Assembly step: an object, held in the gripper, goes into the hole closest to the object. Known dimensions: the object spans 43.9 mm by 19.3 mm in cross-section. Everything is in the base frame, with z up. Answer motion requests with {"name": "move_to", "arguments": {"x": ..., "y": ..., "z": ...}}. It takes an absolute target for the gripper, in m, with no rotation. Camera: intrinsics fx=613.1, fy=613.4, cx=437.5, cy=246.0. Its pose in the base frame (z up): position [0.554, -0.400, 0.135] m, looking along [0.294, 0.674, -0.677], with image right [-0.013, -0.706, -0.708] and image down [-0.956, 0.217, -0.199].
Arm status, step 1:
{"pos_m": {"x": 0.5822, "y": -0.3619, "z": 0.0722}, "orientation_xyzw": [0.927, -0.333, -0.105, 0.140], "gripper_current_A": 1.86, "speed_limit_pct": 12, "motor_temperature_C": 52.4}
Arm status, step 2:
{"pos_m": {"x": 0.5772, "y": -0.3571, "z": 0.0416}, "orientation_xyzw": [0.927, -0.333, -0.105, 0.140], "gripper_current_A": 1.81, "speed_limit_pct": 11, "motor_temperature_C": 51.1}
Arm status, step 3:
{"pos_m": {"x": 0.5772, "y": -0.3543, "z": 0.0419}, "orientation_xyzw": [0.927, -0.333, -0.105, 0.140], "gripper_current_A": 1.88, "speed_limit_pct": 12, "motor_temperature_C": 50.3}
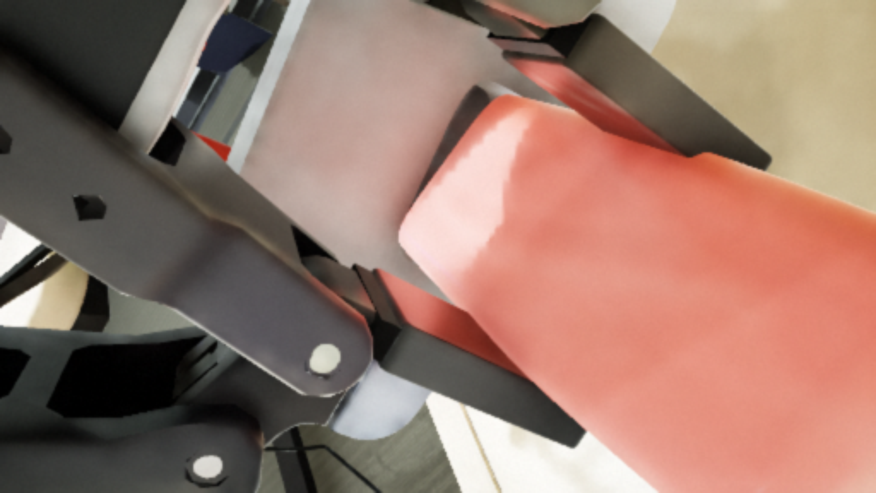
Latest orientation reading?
[0.927, -0.333, -0.105, 0.140]
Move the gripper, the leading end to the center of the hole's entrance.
{"name": "move_to", "arguments": {"x": 0.5787, "y": -0.3522, "z": 0.0409}}
